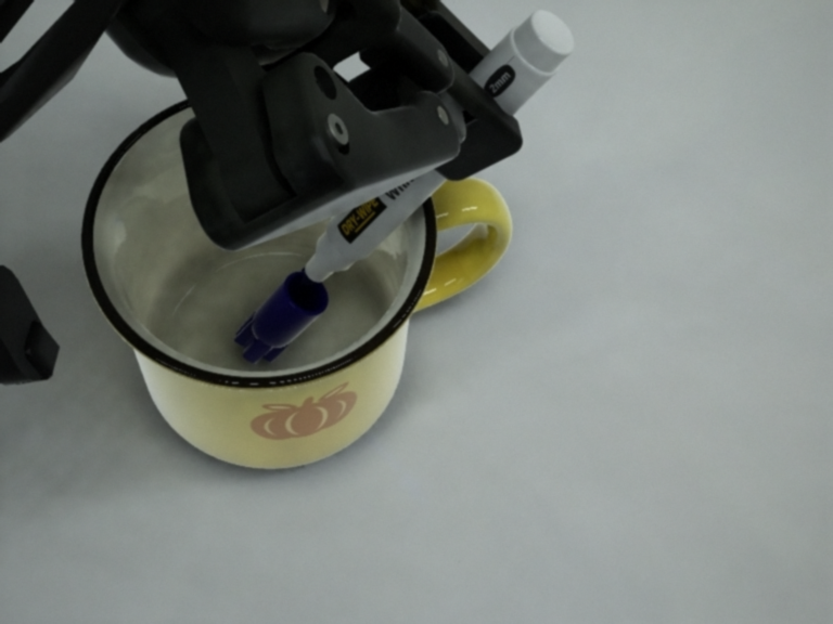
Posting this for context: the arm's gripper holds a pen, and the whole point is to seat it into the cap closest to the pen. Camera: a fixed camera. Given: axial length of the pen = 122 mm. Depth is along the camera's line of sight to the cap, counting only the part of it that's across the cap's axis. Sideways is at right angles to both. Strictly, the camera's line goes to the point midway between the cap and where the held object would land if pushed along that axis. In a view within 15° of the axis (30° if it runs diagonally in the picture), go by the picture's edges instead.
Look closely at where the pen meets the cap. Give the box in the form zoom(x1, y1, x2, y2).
zoom(260, 230, 370, 340)
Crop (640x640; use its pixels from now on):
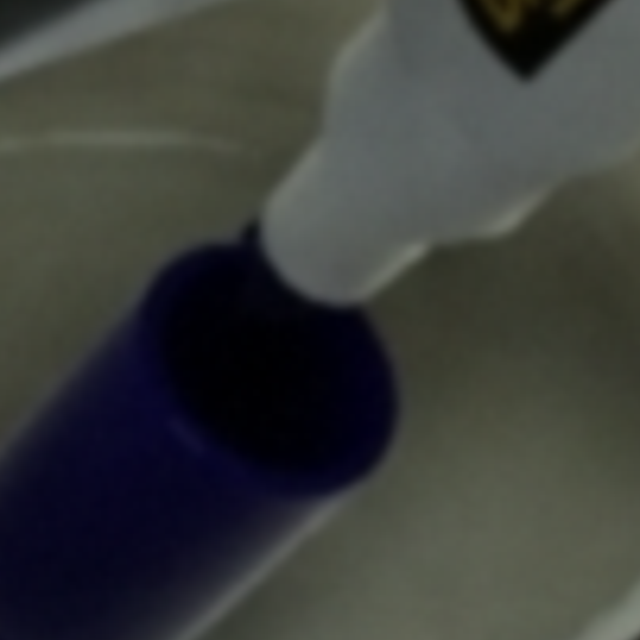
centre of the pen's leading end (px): (255, 311)
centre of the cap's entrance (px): (271, 366)
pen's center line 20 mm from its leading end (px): (439, 127)
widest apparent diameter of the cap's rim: 247 px
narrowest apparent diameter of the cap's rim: 184 px
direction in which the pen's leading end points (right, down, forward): [-0.54, 0.45, 0.71]
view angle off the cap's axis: 41 degrees
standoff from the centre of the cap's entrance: 3.2 mm
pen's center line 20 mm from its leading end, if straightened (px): (439, 125)
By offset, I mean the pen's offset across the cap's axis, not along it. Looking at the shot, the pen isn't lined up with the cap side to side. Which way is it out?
Left
